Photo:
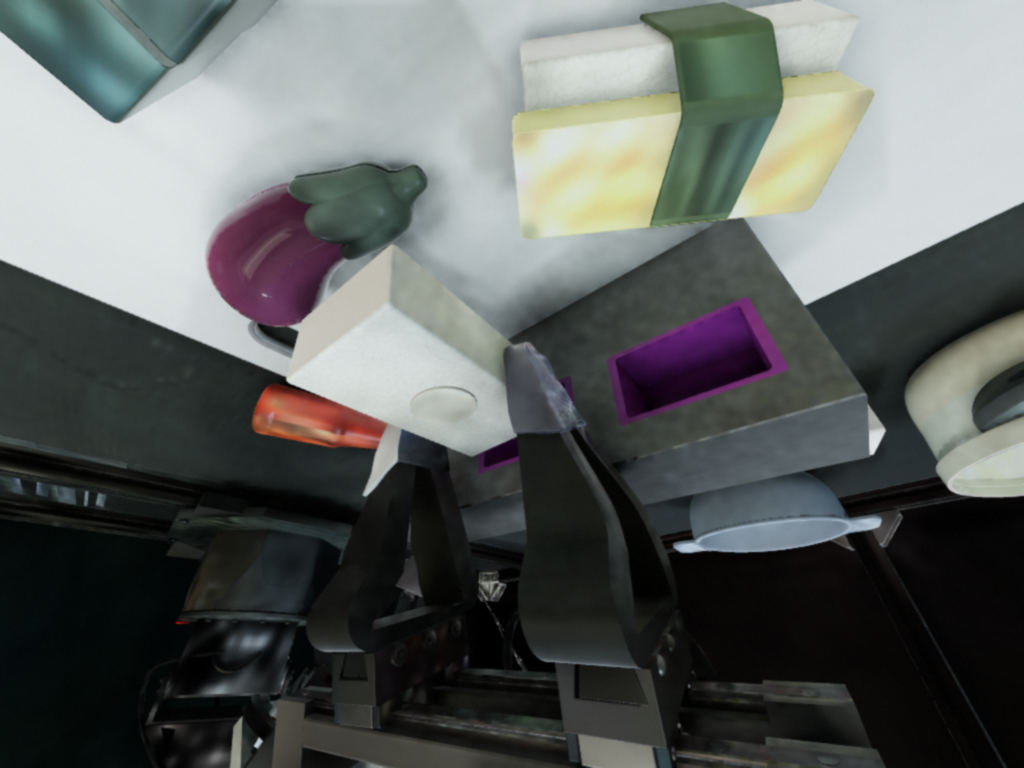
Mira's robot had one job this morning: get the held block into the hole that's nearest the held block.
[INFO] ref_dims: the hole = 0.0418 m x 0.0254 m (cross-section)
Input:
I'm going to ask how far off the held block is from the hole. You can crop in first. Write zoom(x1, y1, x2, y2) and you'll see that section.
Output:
zoom(230, 150, 630, 550)
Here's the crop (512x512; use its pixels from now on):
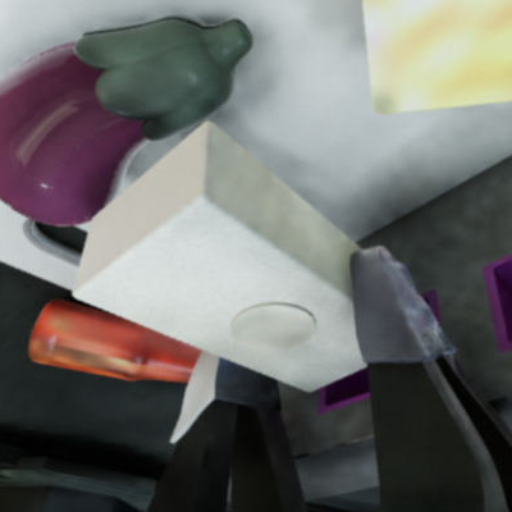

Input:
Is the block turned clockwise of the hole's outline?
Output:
No.

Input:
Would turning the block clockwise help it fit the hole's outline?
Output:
Yes.

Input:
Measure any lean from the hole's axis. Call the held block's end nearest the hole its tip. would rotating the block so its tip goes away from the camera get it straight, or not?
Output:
no

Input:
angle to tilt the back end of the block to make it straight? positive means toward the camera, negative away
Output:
-7°

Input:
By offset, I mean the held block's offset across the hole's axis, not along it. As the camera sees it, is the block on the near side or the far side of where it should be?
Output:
the near side

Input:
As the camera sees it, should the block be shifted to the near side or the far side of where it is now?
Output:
the far side

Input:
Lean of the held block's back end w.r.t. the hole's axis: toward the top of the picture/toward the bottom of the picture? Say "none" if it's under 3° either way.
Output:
none

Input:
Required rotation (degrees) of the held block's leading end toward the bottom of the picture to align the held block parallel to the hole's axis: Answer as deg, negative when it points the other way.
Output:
1

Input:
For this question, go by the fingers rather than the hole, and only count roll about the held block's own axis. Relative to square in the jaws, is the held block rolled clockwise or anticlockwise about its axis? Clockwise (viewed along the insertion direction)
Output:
anticlockwise
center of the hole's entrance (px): (375, 352)
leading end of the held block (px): (355, 338)
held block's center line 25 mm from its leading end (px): (300, 305)
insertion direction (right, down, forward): [0.63, 0.46, 0.63]
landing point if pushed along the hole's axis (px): (378, 353)
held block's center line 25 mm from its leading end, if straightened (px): (295, 300)
